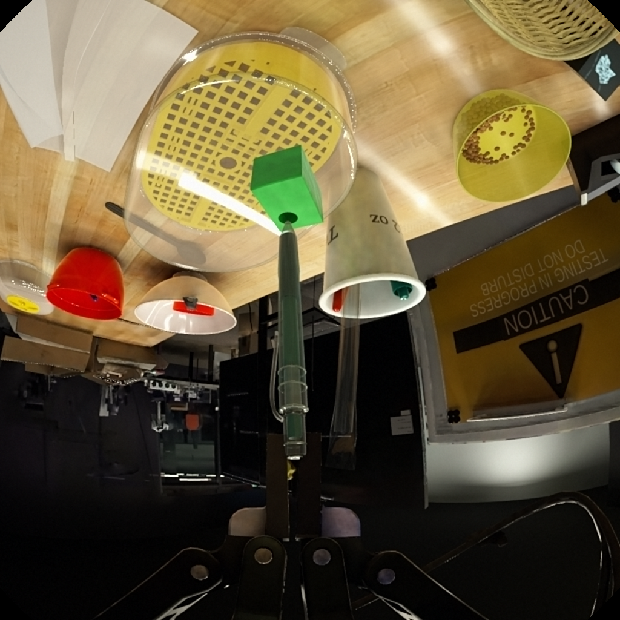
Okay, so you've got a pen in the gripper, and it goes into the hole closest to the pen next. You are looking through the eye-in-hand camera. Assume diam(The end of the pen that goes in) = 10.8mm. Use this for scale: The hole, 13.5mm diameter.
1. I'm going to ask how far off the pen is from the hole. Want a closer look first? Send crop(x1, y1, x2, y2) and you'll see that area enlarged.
crop(230, 160, 340, 270)
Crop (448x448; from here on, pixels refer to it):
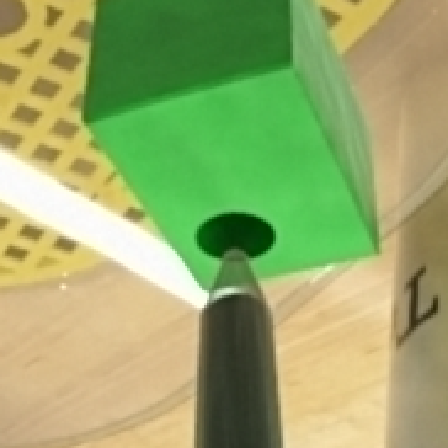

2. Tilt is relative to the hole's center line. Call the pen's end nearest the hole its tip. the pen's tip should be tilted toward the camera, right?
yes

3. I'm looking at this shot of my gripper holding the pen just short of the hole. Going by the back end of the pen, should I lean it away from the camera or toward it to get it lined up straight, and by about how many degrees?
Away from the camera, 20.5°

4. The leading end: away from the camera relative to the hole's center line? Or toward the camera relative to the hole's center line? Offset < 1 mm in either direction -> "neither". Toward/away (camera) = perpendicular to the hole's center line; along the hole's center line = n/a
toward

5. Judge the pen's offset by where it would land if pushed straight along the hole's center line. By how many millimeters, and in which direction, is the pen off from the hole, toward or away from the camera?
8.3 mm toward the camera

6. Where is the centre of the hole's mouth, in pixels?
(235, 237)

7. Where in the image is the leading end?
(235, 254)

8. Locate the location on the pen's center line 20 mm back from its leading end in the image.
(236, 327)

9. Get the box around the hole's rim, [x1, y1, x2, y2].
[195, 212, 276, 261]

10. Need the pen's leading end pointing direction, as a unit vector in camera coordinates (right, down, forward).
[-0.07, -0.76, 0.65]

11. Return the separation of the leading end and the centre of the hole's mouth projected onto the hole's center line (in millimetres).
10.0

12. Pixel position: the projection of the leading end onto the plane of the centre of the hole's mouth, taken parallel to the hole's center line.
(235, 205)
